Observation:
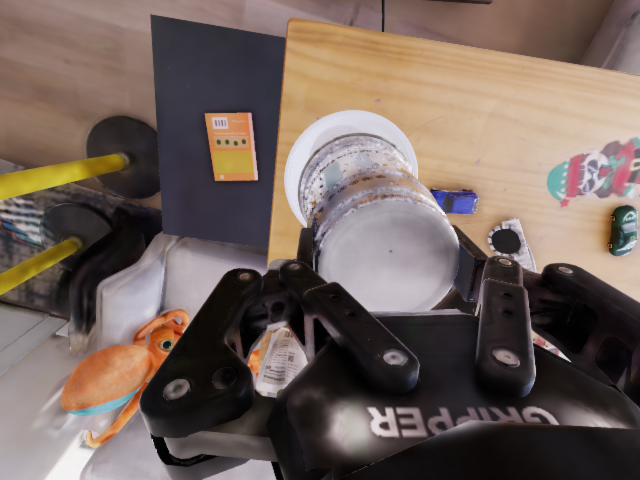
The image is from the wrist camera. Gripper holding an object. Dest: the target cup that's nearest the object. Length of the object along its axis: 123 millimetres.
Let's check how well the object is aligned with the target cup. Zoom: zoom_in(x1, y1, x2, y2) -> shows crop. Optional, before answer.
zoom_in(280, 50, 510, 280)
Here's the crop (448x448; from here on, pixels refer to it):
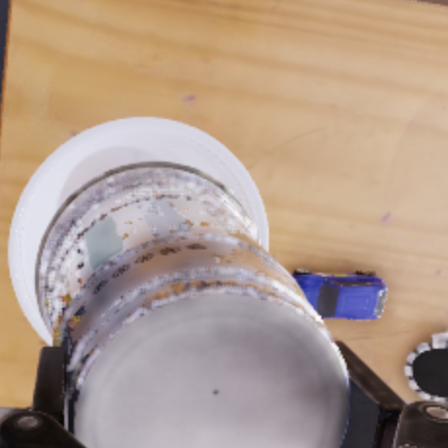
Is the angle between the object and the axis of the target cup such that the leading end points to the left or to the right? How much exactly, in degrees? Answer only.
1 deg left
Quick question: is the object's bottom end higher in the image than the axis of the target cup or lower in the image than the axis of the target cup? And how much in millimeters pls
5 mm lower
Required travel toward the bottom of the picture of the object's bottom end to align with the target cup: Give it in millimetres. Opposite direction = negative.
-5
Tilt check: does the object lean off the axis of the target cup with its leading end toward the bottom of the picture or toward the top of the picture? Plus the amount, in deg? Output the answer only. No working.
1 deg up
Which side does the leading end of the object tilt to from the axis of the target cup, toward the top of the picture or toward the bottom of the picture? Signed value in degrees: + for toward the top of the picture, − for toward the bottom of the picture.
+1
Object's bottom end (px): (148, 281)
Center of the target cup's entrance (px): (138, 258)
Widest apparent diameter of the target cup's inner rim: 252 px
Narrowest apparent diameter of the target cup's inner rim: 242 px
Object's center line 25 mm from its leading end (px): (156, 298)
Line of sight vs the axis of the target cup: 13 deg
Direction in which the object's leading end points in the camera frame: [0.00, -0.41, 0.91]
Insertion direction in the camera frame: [0.01, -0.38, 0.92]
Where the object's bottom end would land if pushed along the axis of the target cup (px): (143, 269)
